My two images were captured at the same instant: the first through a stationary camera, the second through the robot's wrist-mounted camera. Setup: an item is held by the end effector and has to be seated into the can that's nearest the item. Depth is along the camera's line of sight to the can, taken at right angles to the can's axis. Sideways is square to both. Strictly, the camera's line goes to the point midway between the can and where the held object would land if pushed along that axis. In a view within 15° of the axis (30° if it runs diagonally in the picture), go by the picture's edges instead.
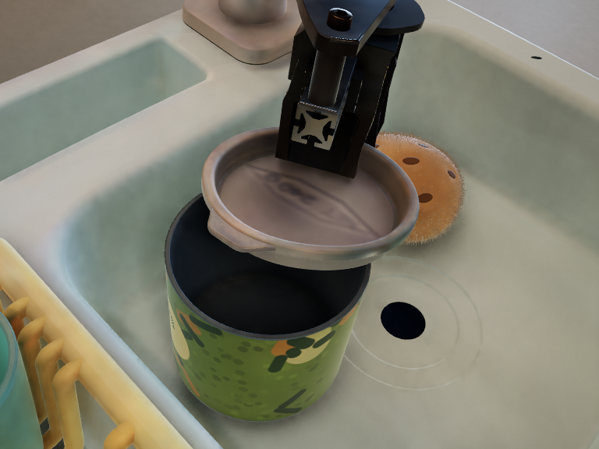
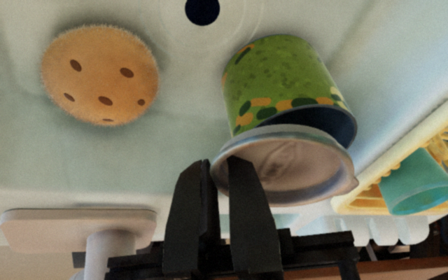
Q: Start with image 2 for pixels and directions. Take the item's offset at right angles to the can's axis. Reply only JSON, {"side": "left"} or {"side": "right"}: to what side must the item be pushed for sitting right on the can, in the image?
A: {"side": "right"}
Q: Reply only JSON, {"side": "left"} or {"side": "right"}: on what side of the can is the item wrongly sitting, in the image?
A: {"side": "left"}
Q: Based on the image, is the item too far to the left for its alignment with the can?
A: Yes
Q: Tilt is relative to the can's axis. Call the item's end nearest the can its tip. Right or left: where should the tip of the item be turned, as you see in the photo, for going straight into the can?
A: left
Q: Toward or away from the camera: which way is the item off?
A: Toward the camera
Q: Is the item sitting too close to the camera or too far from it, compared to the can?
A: Too close
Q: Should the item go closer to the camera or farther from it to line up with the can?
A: Farther
